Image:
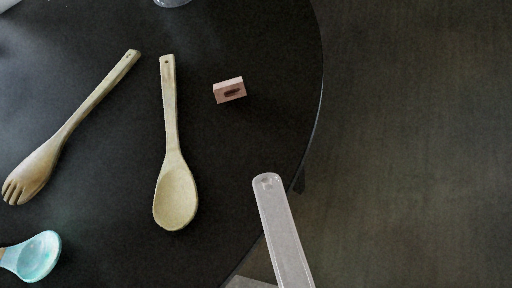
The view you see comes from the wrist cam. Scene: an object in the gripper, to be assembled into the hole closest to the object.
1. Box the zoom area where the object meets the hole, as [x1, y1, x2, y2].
[80, 0, 330, 250]
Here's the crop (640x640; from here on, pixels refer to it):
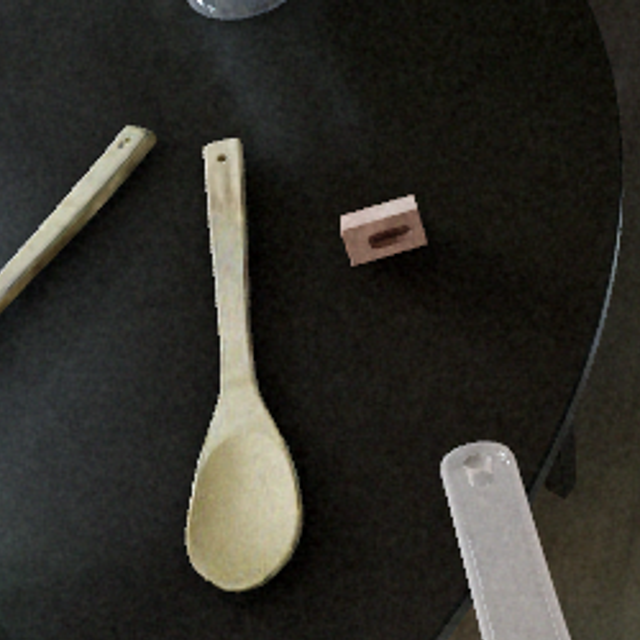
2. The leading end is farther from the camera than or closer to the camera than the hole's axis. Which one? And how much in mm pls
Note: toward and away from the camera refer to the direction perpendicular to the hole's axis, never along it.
0.9 mm closer
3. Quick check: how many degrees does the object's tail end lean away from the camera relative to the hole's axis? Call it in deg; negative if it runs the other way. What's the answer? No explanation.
1
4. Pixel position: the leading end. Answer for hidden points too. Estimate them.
(473, 449)
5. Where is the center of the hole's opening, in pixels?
(390, 237)
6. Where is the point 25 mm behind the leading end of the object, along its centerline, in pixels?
(486, 494)
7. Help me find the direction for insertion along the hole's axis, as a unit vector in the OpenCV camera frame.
[-0.11, -0.41, 0.91]
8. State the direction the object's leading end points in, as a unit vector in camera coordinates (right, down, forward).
[-0.12, -0.43, 0.90]
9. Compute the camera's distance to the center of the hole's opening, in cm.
49.5 cm
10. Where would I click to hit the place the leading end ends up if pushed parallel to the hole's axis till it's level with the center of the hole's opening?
(413, 230)
